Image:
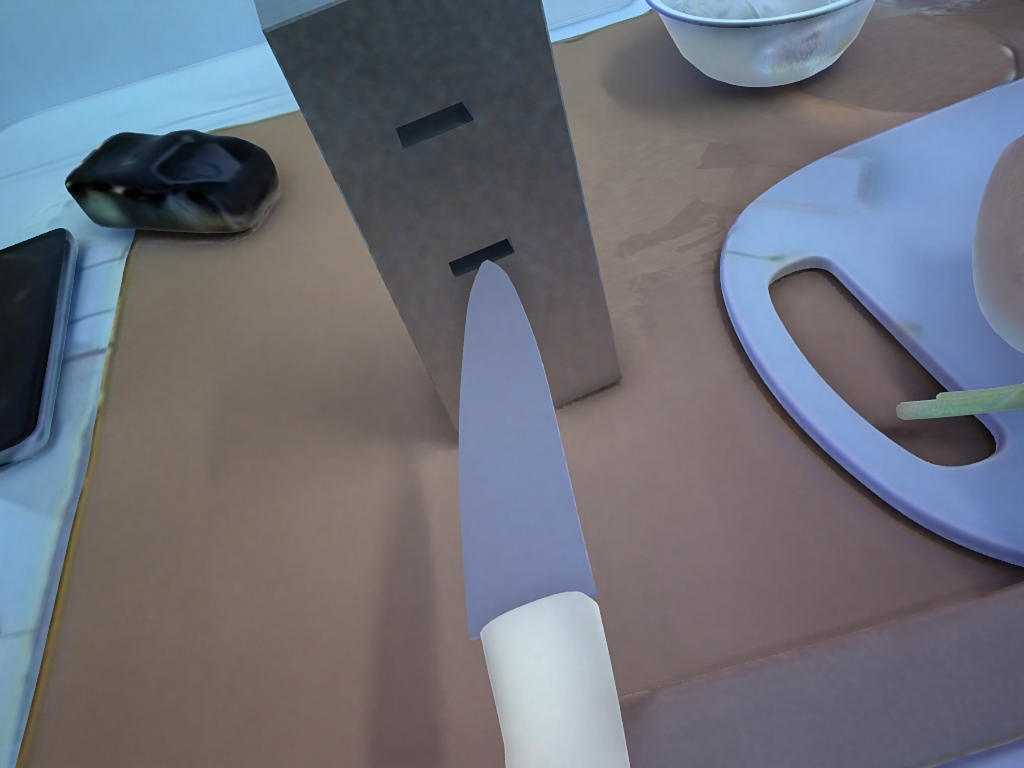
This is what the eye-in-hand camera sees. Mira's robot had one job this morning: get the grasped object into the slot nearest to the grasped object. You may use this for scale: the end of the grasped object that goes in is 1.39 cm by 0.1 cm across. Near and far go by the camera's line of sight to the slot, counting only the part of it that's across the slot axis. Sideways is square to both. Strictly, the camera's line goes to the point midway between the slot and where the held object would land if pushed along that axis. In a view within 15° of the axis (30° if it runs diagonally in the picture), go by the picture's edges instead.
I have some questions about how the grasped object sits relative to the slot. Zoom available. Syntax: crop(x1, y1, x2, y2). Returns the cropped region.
crop(390, 110, 660, 380)
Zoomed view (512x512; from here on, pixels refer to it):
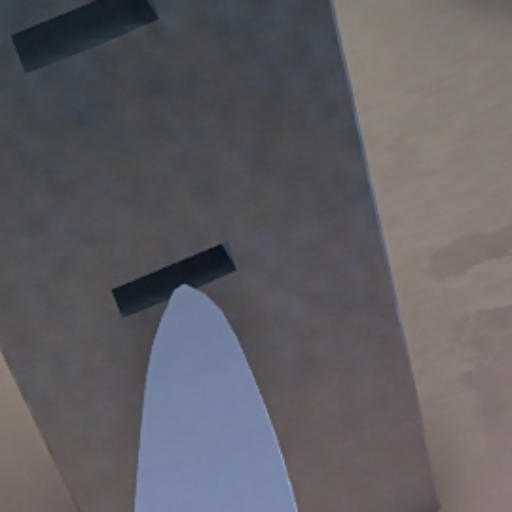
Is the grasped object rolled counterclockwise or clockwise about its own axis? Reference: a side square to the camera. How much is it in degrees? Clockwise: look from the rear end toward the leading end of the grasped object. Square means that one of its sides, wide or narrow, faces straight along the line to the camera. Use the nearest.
19° counterclockwise
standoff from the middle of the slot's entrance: 16 mm
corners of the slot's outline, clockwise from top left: (111, 289), (228, 240), (237, 271), (122, 319)
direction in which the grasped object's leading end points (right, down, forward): [-0.10, -0.68, 0.72]
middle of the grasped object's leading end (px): (182, 287)
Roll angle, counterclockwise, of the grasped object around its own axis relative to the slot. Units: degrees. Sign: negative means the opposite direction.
+9
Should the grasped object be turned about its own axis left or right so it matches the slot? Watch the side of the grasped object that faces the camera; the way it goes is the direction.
right
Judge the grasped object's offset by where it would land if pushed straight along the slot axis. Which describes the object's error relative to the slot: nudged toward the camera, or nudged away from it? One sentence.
It's nudged toward the camera.
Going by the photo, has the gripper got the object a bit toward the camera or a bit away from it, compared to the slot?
A bit toward the camera, 10 mm.
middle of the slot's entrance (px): (175, 280)
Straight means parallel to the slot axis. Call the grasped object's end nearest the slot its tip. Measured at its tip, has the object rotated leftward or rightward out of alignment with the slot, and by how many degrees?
Rightward, 12°
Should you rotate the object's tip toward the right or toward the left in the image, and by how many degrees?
Toward the left, 12°
